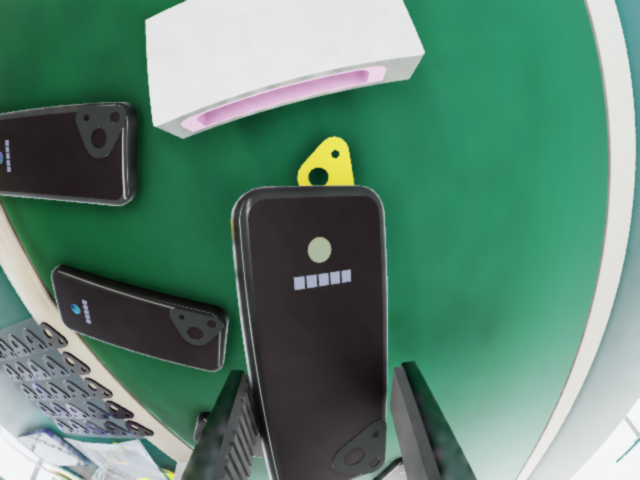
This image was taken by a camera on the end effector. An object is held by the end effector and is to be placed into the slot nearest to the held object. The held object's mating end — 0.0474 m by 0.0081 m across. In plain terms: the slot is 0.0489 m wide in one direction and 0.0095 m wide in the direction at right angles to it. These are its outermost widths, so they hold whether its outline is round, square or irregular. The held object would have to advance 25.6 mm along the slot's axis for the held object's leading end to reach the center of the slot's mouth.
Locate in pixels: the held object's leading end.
(311, 186)
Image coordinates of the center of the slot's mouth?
(281, 95)
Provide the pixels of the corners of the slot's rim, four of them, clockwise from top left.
(192, 117), (370, 67), (366, 82), (205, 126)
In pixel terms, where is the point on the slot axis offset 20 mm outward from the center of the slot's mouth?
(298, 163)
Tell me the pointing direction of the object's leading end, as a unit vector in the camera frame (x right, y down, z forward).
[-0.06, -1.00, -0.07]
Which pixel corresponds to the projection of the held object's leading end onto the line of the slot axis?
(303, 184)
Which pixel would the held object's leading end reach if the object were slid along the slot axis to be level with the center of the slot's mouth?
(291, 105)
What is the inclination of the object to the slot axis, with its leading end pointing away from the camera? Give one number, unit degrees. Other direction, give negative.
+1.0
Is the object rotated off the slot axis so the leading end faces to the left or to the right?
Right
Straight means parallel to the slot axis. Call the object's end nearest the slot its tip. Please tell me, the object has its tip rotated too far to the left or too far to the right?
Too far to the right.
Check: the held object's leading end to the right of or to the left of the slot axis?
Right
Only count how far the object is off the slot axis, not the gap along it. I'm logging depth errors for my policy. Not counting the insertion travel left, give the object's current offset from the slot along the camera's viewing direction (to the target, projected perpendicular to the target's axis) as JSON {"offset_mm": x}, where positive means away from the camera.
{"offset_mm": 10.1}
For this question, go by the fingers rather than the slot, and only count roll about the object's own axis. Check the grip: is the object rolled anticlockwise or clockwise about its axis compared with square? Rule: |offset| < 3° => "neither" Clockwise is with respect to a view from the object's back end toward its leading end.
Clockwise
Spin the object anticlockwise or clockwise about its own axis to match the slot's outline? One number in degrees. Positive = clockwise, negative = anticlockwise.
-26.8
